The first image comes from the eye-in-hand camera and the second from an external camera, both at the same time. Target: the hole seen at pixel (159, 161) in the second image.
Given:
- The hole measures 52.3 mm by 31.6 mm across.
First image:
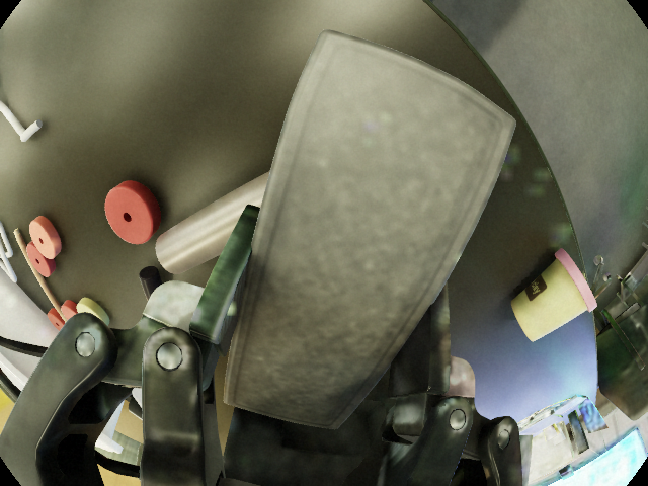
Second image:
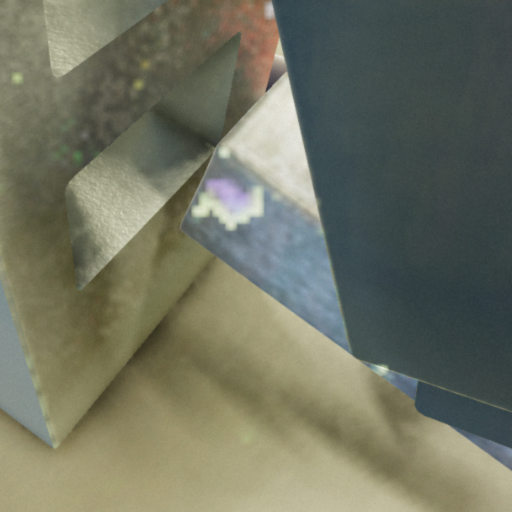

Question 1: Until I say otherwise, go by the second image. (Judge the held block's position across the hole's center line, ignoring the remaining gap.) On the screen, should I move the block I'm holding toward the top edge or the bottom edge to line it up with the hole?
bottom
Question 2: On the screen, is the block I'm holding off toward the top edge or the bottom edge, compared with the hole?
top
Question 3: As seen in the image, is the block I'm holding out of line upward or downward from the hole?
upward
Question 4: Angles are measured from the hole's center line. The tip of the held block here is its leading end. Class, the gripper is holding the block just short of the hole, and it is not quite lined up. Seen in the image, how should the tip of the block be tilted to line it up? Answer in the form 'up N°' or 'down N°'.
down 6°
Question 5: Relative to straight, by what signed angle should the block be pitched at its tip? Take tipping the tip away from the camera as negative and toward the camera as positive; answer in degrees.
-7°
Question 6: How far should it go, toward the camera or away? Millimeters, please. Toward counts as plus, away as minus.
+25.9 mm
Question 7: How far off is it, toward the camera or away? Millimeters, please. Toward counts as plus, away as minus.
-25.9 mm
